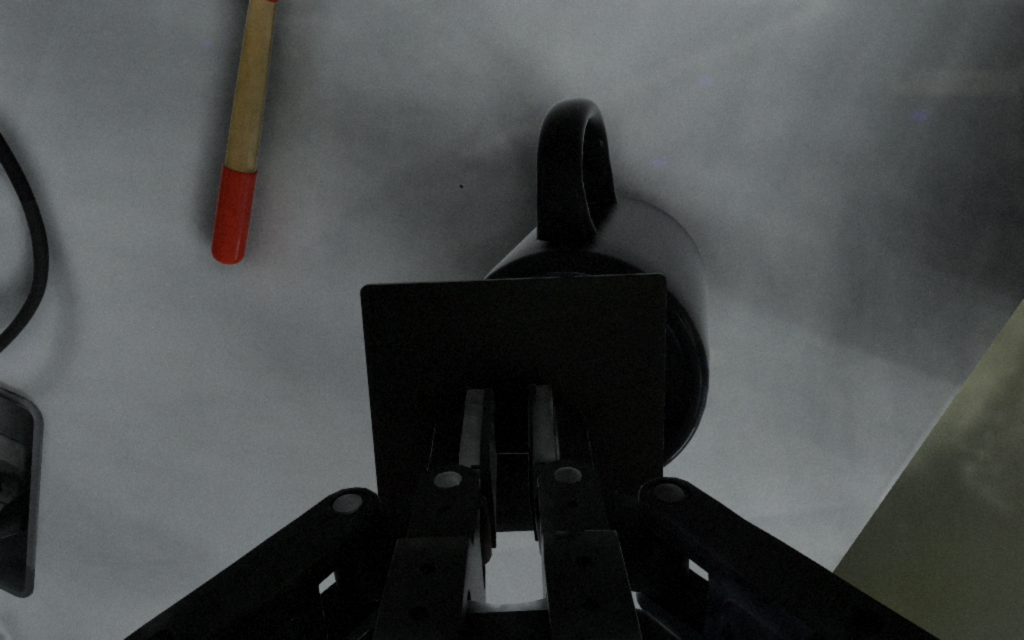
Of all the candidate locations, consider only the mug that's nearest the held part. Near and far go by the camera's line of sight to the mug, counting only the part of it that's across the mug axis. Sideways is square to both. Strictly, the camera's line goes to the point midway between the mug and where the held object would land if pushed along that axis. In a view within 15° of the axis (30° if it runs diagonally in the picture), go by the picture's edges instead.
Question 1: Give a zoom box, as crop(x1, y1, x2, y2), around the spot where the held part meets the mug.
crop(260, 40, 860, 640)
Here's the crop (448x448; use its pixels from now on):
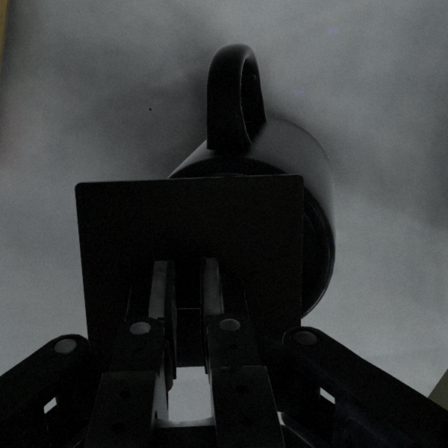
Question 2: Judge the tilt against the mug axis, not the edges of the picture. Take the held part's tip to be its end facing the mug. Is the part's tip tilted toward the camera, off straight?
No.
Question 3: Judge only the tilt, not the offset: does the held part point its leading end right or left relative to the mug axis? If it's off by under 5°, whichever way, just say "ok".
Left
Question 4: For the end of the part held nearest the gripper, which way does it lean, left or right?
right
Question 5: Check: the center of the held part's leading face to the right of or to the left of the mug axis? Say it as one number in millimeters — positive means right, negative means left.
-9.1
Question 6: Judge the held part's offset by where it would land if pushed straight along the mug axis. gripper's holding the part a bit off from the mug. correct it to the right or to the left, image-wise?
to the right
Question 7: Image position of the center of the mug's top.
[232, 254]
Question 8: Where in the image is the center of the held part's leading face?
[192, 283]
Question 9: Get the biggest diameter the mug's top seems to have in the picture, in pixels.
194 px
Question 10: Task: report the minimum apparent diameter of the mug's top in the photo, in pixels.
169 px
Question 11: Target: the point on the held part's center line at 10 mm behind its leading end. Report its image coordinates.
[193, 294]
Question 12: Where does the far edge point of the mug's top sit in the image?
[197, 326]
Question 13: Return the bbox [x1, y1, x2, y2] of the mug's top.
[141, 163, 330, 336]
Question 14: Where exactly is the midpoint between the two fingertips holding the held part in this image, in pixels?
[188, 280]
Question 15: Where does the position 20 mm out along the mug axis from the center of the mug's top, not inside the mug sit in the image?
[223, 276]
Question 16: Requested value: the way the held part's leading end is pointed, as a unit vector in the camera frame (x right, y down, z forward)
[-0.02, -0.25, 0.97]
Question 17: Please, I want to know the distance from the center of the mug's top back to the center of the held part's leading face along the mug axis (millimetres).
35.6 mm
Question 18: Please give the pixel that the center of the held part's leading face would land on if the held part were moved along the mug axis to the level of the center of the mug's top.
[213, 244]
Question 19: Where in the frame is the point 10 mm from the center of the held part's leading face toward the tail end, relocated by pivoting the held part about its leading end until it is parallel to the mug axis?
[185, 296]
